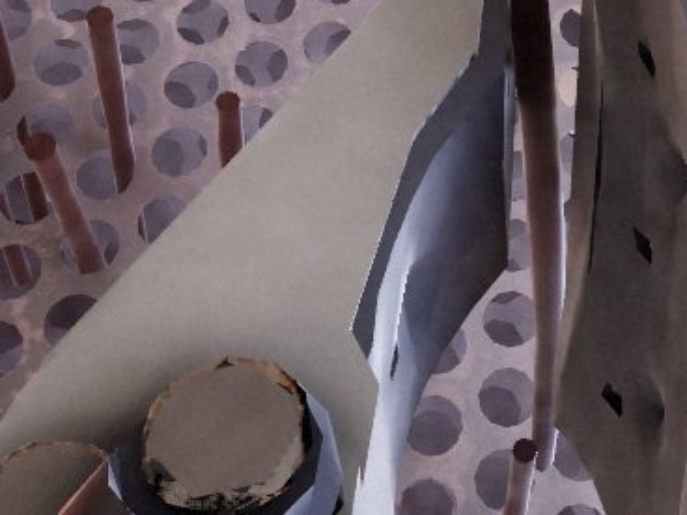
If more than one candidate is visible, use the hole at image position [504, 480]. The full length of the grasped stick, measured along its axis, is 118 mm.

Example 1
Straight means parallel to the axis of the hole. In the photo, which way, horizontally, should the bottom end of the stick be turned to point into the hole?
Left

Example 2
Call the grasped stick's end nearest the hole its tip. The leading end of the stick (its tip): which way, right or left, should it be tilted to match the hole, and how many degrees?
Left, 5°

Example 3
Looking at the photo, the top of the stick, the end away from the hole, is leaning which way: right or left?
left

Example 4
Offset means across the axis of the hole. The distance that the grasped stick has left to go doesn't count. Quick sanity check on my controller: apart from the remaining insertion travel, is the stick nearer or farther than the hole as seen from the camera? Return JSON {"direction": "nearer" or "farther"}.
{"direction": "nearer"}

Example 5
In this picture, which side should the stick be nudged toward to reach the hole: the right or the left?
It should be nudged toward the left.

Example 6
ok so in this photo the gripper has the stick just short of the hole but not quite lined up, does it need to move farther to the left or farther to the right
farther to the left

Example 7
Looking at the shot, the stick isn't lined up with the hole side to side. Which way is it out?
Right
